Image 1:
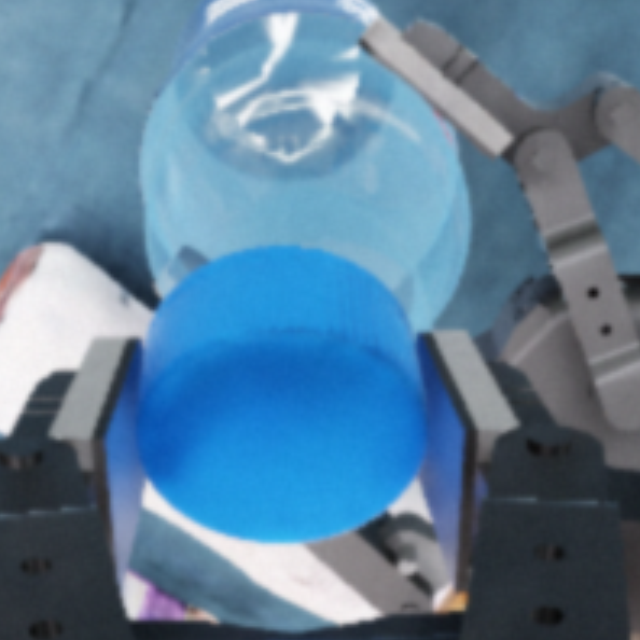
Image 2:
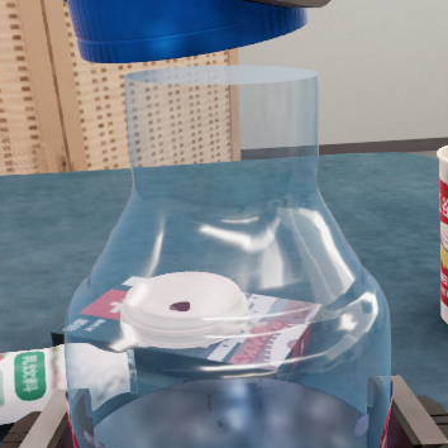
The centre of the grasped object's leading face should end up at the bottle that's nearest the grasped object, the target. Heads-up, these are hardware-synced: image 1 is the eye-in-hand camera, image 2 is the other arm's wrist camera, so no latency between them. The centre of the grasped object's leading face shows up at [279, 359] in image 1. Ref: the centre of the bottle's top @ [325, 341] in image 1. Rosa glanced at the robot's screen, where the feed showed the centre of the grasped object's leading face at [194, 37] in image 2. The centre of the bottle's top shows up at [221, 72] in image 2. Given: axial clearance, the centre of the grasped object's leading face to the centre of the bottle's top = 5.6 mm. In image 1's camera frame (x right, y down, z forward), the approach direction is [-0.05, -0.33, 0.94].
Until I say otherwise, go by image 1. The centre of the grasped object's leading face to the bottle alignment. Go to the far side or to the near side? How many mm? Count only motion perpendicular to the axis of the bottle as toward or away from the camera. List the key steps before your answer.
Image 1: leading end at [279, 359], bottle at [325, 341]
Image 2: leading end at [194, 37], bottle at [221, 72]
Let g be the gap along the axis, d the offset away from image 1's camera, and s the offset to the right in image 1
s ≈ -7.2 mm
In image 1 it looks 1.7 mm out along the axis: 0.47 g + 0.88 d + 0.04 s = 1.7
In image 2 it looks 6.2 mm out along the axis: 0.99 g - 0.07 d - 0.07 s = 6.2
Solving: g = 5.7 mm, d = -0.8 mm
Answer: far side, 0.8 mm
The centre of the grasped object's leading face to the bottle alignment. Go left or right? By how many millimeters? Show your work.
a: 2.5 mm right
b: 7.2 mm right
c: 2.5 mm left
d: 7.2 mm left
Leading end at [279, 359], bottle at [325, 341]
Gap along the axis ≈ 5.6 mm
Pushed straight on, it lands at [278, 341]
Its miss has a component of 46.4 px left
Scale that way ≈ 6.47 px/mm
Offset = 46.4 / 6.47 = 7.2 mm
Answer: b
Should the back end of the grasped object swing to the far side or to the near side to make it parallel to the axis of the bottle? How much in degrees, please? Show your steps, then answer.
If it were straight, the grasped object would be seen about 29° from end-on
It's seen about 38° from end-on
Its back end leans 38 - 29 = 9° to the far side, so its leading end points to the near side
Answer: near side, 9°
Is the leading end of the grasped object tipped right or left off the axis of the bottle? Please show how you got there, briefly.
Leading end at [279, 359]
20 mm back along its center line: [282, 449]
If it were straight, that would be at [285, 431]
The difference has a component of 4.9 px left
At about 7.46 px/mm, that's 4.9 / 7.46 = 0.7 mm
Its back end leans asin(0.7 / 20) = 2° that way, so its leading end points right
Answer: right
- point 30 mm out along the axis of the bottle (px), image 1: [341, 448]
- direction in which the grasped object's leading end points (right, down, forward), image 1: [-0.04, -0.47, 0.88]
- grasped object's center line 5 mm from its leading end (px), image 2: [189, 7]
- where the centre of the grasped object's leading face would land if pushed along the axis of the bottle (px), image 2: [196, 70]
